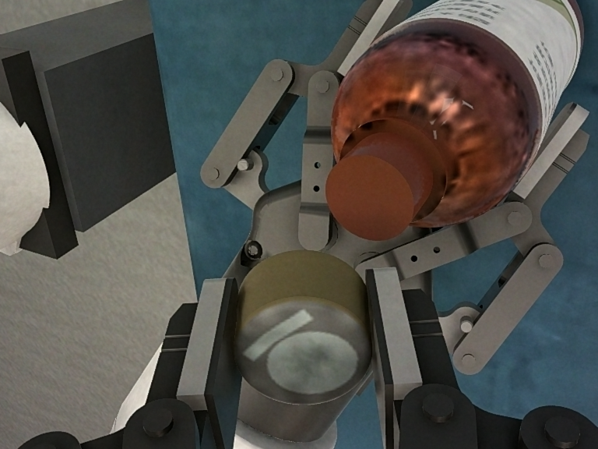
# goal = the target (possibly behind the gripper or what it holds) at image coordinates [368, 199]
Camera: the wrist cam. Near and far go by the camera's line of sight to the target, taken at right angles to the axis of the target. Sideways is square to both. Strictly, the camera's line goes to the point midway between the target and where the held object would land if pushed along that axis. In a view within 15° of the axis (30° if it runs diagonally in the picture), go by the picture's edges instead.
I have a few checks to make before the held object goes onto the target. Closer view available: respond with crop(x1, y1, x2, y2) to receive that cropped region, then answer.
crop(190, 90, 530, 430)
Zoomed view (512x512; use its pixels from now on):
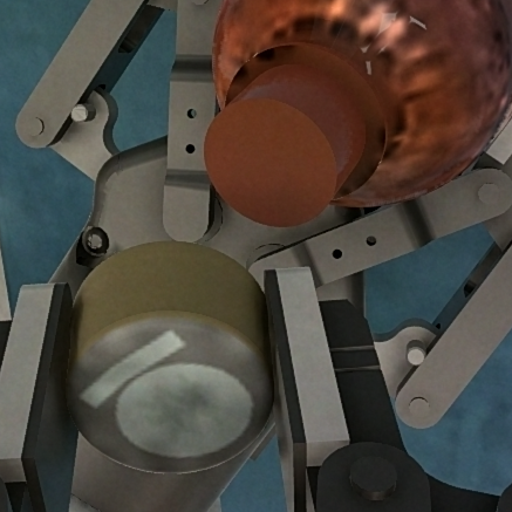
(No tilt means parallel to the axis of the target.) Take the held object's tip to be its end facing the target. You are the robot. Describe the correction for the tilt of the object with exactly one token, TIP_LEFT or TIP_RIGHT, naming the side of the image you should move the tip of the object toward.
TIP_RIGHT
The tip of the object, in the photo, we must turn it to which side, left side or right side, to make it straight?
right
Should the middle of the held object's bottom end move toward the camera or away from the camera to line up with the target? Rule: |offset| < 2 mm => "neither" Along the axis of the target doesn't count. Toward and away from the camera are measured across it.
Toward
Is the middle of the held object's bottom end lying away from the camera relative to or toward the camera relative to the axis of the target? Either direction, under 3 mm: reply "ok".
Away
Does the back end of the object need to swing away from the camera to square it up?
Yes
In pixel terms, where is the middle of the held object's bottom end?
x=170, y=323
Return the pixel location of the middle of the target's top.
x=268, y=164
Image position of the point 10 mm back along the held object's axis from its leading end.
x=169, y=365
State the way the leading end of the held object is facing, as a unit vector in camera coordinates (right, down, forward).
[0.02, -0.50, 0.86]
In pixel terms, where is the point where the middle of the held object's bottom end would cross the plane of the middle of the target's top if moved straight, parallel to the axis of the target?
x=256, y=219
